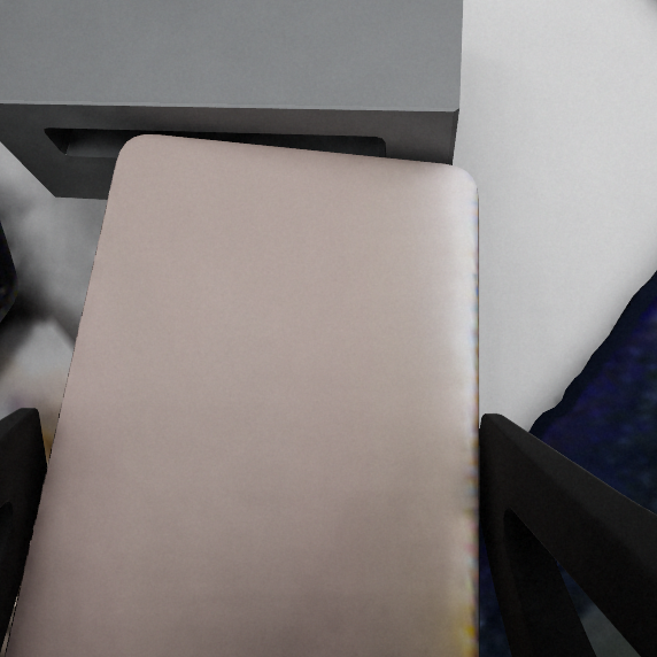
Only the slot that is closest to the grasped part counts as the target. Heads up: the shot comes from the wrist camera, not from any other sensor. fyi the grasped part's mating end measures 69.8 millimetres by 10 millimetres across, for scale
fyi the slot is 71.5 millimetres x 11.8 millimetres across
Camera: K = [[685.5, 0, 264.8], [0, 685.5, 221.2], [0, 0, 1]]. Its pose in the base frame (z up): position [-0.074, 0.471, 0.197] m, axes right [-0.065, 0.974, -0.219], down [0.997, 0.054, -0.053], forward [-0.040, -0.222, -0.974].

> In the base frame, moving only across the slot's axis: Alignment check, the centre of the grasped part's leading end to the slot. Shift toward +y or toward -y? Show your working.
Move to the right ≈ -18.0 mm, along [0.10, 0.96, -0.26]
Move away from the viewer ≈ 4.9 mm, along [0.36, -0.28, -0.89]
y: -18.0 × 0.96 + 4.9 × -0.28 = -18.7 mm
Answer: -y
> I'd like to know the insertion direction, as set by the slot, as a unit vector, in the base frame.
[-0.93, 0.00, -0.37]
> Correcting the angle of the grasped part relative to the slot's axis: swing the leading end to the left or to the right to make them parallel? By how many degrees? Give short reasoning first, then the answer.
Leading end at [298, 157]
50 mm back along its center line: [269, 414]
If it were straight, that would be at [262, 412]
The difference has a component of 7.4 px to the right
At about 5.84 px/mm, that's 7.4 / 5.84 = 1.3 mm
Its tail end leans asin(1.3 / 50) = 1° that way, so its leading end points to the left
Answer: Right, 1°
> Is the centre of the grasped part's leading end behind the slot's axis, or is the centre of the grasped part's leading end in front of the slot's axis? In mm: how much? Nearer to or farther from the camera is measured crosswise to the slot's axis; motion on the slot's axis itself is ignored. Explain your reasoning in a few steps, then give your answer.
Leading end at [298, 157], slot at [210, 147]
Gap along the axis ≈ 1.5 mm
Pushed straight in, it lands at [299, 150]
Its miss has a component of 12.0 px toward the viewer
Scale that way ≈ 2.44 px/mm
Offset = 12.0 / 2.44 = 4.9 mm
Answer: In front, 4.9 mm
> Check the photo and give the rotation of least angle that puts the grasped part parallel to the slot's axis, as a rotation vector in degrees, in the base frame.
[0, -2, -1]
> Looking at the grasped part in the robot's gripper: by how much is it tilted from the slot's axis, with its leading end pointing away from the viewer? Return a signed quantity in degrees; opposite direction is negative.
-1
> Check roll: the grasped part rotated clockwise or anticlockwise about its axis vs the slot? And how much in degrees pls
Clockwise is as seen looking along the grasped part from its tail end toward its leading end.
Clockwise, 10°
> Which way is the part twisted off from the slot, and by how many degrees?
Clockwise, 10°
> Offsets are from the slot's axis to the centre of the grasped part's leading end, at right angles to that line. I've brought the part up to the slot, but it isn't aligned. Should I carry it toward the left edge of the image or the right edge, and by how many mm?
The left edge, 18.0 mm
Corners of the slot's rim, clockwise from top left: [40, 127], [385, 136], [386, 167], [64, 156]
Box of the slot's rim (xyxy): [40, 127, 386, 167]
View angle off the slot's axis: 61°
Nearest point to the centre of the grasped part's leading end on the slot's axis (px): [208, 153]
